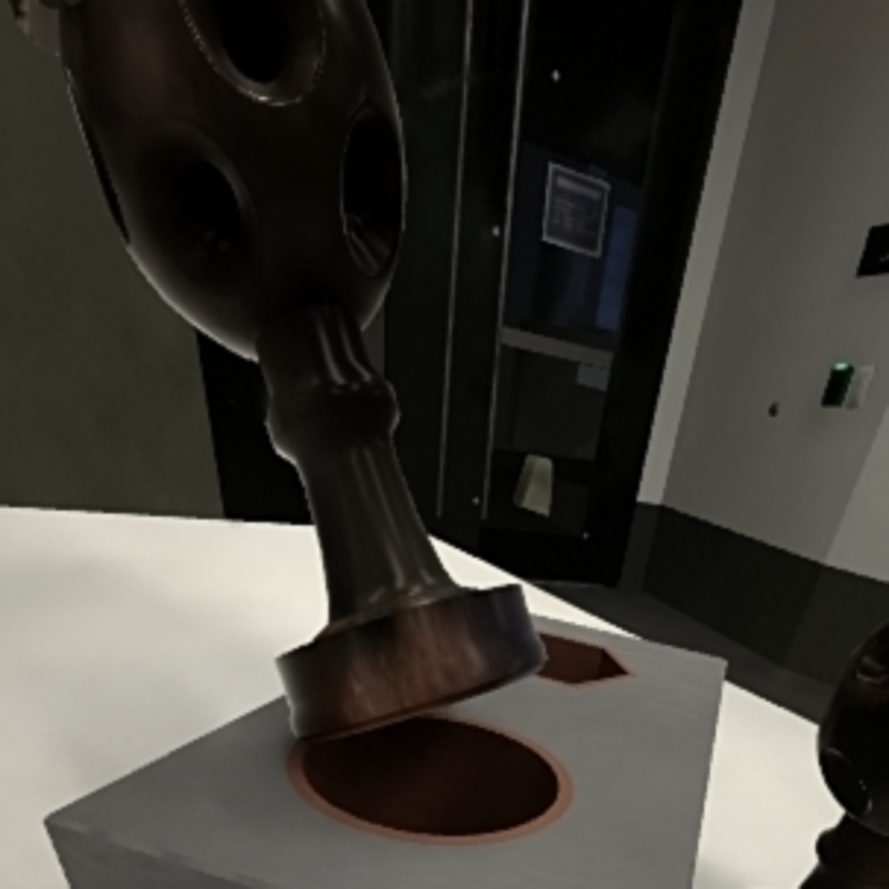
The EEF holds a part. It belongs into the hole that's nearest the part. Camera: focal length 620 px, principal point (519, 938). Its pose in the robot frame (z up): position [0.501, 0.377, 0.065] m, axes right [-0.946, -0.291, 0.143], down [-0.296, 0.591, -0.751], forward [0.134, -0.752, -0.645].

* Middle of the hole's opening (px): (435, 768)
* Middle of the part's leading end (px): (425, 705)
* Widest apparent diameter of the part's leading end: 262 px
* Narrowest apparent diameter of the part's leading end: 14 px
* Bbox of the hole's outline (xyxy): [302, 717, 558, 835]
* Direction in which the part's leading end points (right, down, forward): [0.27, 0.87, 0.42]
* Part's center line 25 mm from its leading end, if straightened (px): (437, 433)
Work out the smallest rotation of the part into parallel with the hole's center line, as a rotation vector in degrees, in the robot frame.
[-7, -27, 0]
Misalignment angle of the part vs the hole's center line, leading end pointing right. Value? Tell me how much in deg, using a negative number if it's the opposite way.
+22
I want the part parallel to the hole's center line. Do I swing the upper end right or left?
Right
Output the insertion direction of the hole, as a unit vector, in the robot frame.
[0.00, 0.00, -1.00]
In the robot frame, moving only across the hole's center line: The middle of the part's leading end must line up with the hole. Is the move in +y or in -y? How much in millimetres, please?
1.0 mm +y
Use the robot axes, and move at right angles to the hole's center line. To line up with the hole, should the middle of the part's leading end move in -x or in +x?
-x
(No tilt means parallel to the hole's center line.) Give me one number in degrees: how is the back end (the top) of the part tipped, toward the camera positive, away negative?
-18°
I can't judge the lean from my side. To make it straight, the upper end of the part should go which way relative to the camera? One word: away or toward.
toward
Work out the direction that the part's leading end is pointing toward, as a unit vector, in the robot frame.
[-0.46, 0.12, -0.88]
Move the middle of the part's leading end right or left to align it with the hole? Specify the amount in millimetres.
1.6 mm right
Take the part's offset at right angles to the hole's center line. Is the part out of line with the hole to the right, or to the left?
left
